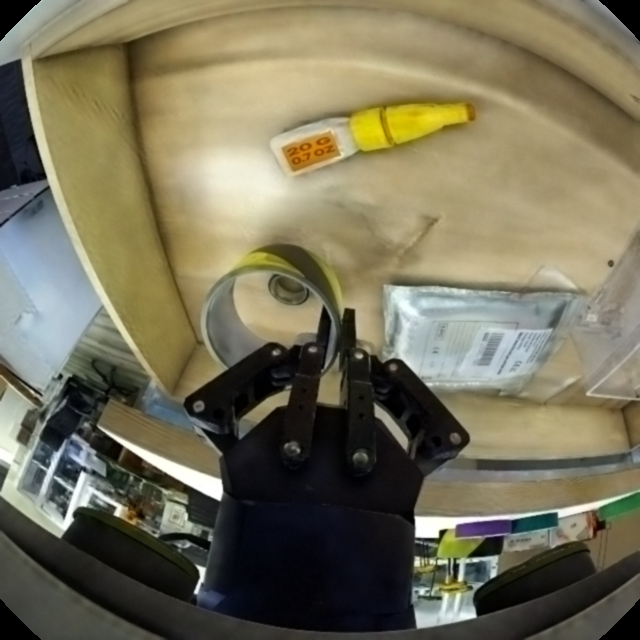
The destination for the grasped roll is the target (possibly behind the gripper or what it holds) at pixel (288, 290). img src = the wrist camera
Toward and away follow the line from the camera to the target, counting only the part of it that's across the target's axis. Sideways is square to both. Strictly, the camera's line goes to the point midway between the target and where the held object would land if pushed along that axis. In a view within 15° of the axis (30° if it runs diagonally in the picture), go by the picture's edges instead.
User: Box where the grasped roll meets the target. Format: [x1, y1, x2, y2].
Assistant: [180, 200, 380, 400]
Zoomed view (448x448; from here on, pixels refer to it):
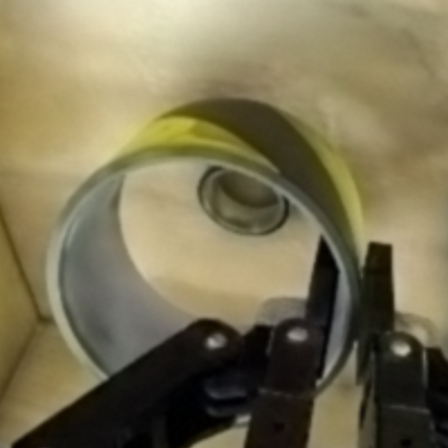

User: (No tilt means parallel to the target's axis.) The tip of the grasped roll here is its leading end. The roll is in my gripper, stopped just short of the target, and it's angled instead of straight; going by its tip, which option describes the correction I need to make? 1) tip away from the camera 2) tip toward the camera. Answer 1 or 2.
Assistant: 2

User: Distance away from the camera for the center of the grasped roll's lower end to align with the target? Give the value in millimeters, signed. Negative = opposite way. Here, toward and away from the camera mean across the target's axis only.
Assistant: +7

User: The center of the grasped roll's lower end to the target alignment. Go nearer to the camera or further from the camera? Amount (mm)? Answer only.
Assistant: further, 7 mm
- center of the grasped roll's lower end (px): (231, 225)
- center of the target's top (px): (242, 201)
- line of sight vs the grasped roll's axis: 26°
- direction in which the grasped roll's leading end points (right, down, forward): [0.07, -0.46, 0.89]
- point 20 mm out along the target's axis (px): (227, 240)
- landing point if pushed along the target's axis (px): (246, 187)
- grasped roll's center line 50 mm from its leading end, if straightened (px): (184, 345)
